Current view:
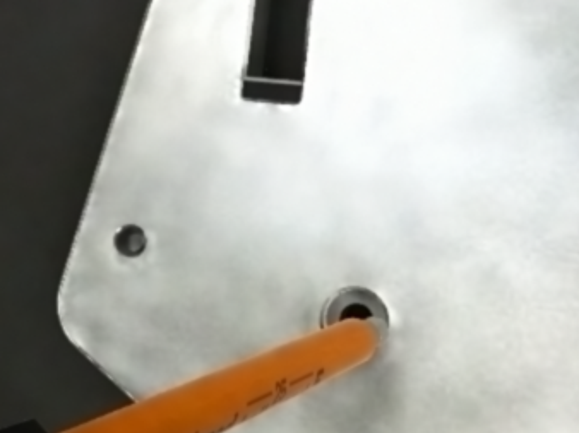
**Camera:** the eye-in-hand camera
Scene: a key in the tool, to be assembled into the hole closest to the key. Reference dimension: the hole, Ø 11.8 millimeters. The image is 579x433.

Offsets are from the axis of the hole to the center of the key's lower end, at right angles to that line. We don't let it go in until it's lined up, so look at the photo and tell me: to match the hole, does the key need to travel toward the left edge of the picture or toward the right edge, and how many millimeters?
Toward the left edge, 5.0 mm
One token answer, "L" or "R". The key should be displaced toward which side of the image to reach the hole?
L
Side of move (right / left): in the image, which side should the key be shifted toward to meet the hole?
Left
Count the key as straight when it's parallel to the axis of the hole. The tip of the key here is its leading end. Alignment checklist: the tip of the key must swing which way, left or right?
left
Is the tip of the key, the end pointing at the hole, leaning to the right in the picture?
Yes
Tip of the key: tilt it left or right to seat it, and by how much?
Left by 17°
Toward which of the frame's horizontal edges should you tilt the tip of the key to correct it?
Toward the bottom edge
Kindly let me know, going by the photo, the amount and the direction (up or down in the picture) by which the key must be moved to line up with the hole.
Up, 1.5 mm
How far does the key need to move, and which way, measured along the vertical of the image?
1.5 mm toward the top
